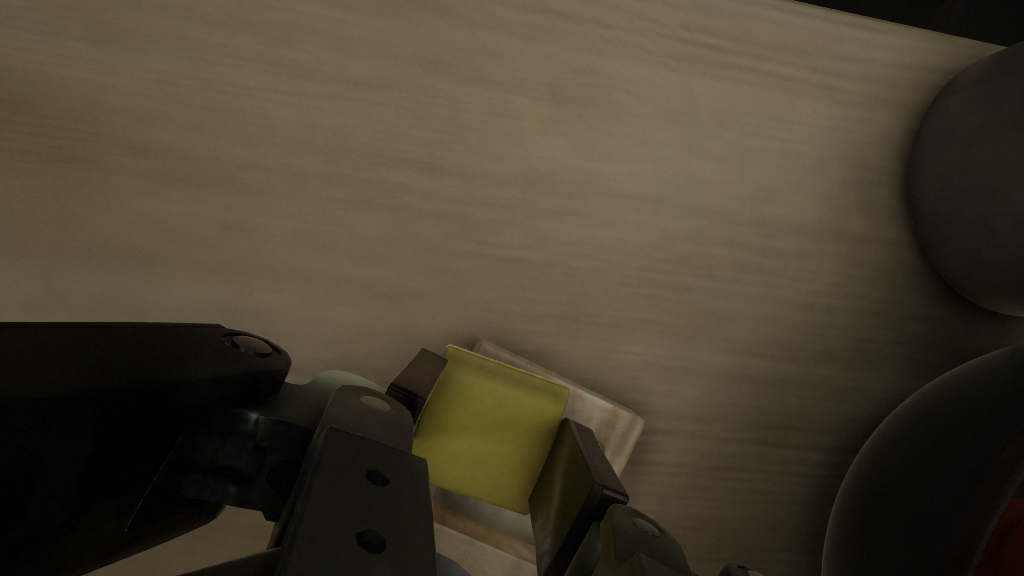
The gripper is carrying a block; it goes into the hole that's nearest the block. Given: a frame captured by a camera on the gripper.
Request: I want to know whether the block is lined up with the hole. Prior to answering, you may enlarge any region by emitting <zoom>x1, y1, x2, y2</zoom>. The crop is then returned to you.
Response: <zoom>170, 46, 700, 576</zoom>
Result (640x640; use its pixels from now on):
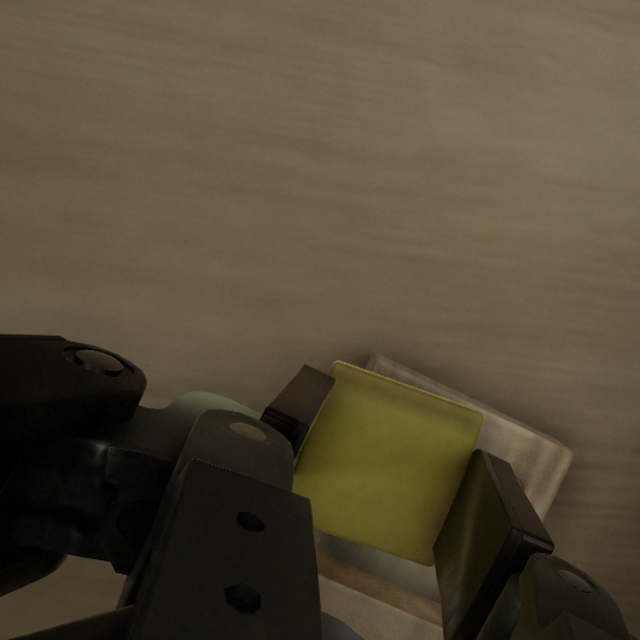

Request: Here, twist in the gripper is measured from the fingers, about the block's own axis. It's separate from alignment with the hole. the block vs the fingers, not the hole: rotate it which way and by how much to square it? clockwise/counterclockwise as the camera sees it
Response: clockwise, 6°

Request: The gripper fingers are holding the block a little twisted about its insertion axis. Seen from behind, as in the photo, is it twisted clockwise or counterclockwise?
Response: Counterclockwise

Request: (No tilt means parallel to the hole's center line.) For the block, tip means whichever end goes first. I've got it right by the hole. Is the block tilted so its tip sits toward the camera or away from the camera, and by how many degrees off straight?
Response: Tip away from the camera, 5°

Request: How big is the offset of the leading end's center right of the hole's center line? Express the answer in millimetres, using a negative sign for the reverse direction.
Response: -3.8

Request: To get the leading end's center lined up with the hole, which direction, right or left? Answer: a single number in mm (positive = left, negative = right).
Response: -3.8

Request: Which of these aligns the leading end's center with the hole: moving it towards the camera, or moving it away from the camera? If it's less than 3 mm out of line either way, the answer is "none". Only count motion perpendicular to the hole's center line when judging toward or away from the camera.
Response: away

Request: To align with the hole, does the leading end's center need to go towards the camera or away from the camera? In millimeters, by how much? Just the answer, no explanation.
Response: 22.1 mm away

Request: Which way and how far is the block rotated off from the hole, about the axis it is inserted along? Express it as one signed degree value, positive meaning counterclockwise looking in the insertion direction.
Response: +6°
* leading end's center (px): [380, 454]
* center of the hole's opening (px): [420, 525]
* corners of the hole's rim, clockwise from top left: [382, 414], [530, 484], [457, 634], [305, 569]
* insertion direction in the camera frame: [-0.12, -0.02, 0.99]
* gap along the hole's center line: 9.9 mm
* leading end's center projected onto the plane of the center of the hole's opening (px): [377, 442]
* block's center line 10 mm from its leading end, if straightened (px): [384, 468]
